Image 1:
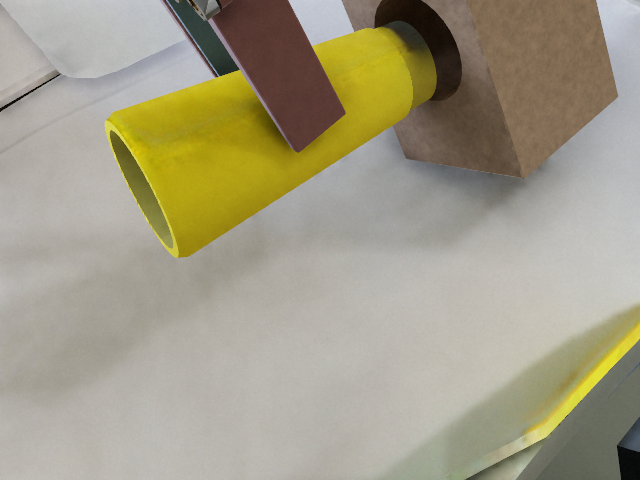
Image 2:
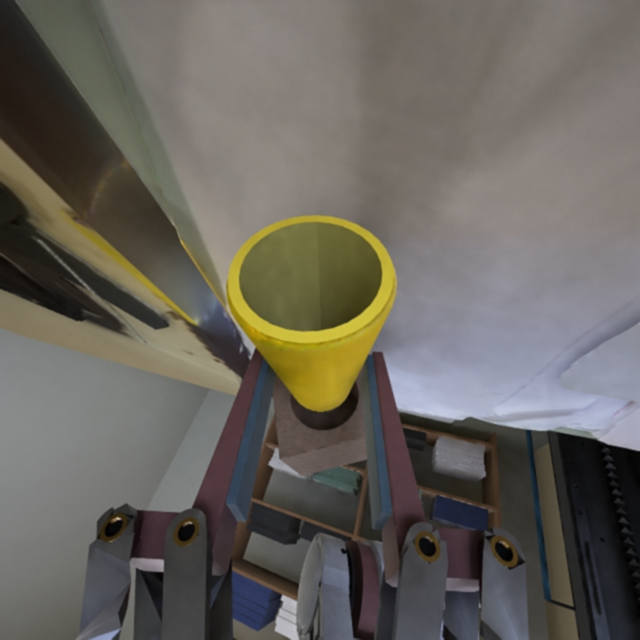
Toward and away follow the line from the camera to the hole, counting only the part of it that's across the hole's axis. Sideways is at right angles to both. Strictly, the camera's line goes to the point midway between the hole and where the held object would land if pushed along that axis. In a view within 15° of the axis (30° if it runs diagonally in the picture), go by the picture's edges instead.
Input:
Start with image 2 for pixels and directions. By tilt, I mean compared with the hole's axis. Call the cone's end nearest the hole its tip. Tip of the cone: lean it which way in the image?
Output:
Right
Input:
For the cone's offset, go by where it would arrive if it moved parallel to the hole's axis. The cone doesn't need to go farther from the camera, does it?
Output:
No, it doesn't.
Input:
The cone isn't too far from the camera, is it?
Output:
Yes, it is.
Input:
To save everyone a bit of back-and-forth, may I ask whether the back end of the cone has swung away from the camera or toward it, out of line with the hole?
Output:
Toward
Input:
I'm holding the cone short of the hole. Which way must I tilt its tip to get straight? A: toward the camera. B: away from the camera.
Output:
A
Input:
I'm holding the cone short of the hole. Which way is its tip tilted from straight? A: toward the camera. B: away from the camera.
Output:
B
